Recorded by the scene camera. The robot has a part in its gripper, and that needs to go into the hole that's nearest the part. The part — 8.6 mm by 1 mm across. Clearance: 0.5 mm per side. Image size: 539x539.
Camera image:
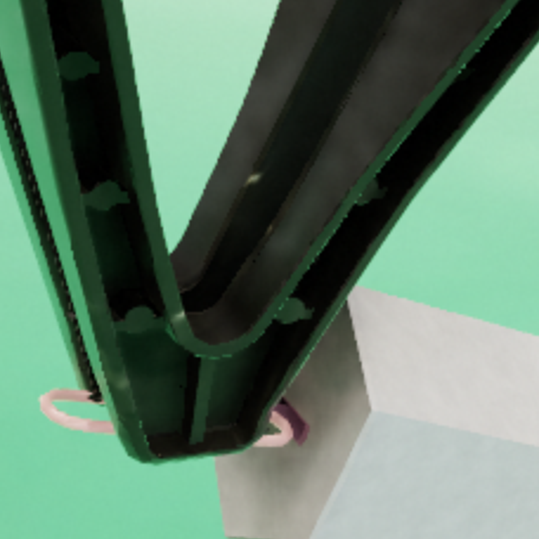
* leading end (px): [289, 426]
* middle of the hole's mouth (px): [283, 411]
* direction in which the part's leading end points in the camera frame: [0.79, 0.18, 0.59]
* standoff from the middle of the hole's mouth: 0.4 mm
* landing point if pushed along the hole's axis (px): [292, 426]
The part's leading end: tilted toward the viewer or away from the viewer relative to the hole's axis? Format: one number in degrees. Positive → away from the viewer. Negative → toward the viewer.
-1.8
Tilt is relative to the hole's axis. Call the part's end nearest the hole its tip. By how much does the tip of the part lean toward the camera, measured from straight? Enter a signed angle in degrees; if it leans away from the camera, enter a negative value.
1.8°
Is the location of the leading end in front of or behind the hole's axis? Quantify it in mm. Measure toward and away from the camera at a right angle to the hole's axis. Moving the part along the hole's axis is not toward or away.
in front, 2.2 mm
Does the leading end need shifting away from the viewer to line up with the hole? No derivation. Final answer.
yes
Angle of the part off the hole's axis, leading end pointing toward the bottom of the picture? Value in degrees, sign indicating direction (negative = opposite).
-5.4
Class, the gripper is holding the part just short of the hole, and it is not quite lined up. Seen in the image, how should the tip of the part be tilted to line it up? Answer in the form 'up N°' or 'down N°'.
down 5.4°
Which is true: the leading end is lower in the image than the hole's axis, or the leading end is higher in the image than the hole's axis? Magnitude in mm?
lower, 1.4 mm
